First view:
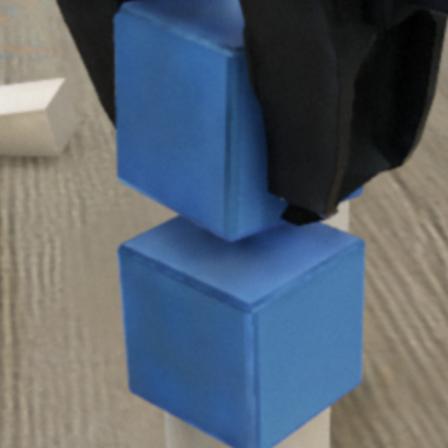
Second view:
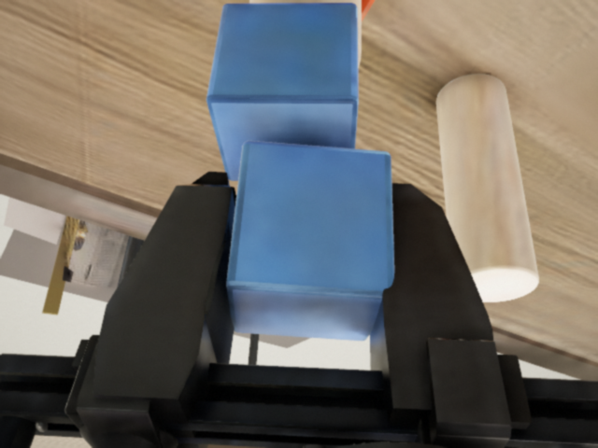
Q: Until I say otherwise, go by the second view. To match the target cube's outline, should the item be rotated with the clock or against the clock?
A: against
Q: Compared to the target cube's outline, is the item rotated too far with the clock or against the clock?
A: with
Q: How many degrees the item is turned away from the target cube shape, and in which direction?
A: 6° clockwise
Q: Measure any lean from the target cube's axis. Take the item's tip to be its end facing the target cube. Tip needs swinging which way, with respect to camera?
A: Away from the camera.
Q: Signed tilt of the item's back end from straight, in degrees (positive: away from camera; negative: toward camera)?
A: +4°
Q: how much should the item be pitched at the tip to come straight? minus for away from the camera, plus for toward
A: -4°
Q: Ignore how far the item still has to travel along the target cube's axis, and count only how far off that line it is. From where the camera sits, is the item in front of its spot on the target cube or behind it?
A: behind
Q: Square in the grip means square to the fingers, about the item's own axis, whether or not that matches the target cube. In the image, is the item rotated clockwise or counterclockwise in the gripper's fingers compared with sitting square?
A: clockwise
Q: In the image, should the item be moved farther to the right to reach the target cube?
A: No
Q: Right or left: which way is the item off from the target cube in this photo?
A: It's off to the right.
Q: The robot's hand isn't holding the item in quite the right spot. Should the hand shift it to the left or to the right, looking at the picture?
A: It should shift it to the left.
